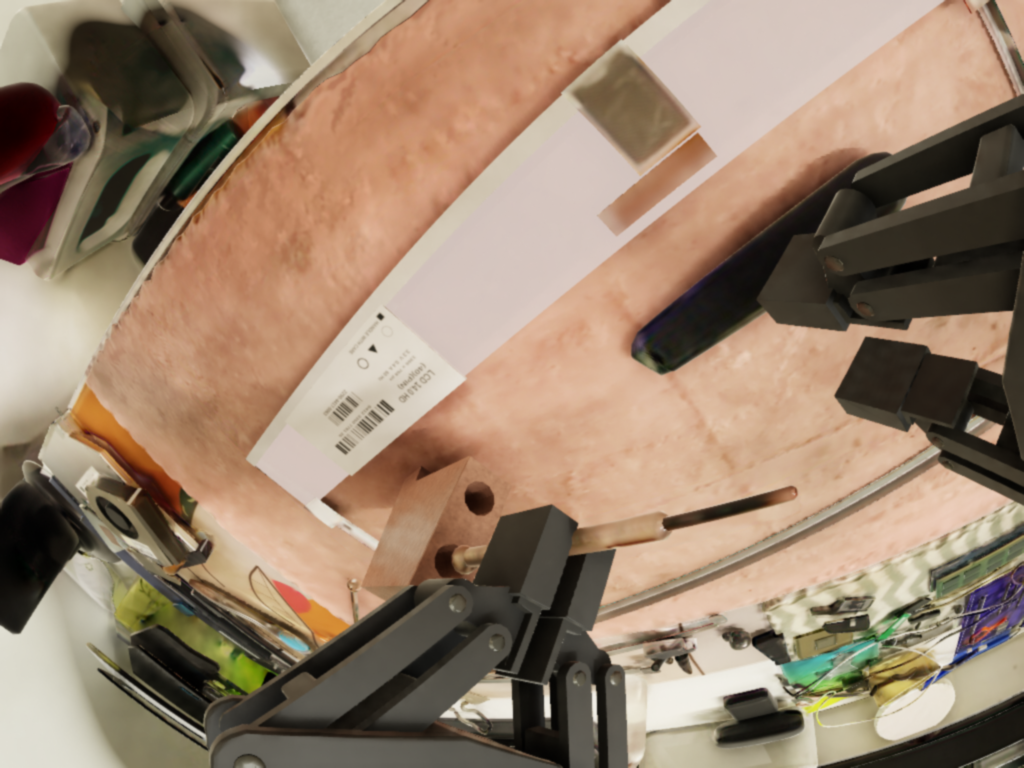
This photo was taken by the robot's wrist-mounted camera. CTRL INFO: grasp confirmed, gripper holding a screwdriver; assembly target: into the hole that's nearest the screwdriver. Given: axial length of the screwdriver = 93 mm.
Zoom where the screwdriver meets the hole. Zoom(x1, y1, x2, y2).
zoom(400, 510, 500, 610)
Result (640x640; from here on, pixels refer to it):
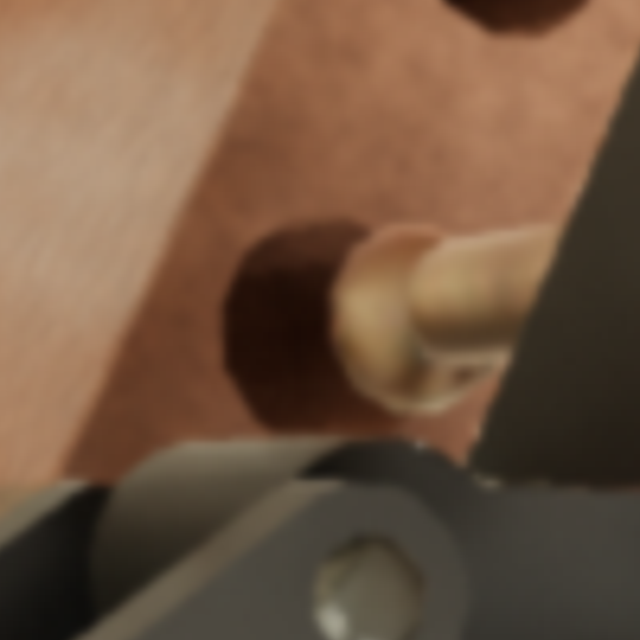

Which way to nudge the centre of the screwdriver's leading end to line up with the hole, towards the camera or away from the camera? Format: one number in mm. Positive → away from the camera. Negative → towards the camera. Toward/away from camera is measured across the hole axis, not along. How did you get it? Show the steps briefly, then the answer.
Leading end at (402, 319), hole at (329, 335)
Gap along the axis ≈ 12.1 mm
Pushed straight in, it lands at (270, 338)
Its miss has a component of 58.6 px towards the camera
Scale that way ≈ 18.79 px/mm
Offset = 58.6 / 18.79 = 3.1 mm
Answer: 3.1

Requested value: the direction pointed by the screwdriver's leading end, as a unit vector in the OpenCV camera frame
[-0.58, 0.35, 0.73]

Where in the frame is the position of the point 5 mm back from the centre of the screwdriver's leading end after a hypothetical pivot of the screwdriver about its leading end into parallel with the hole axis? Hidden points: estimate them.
(462, 310)
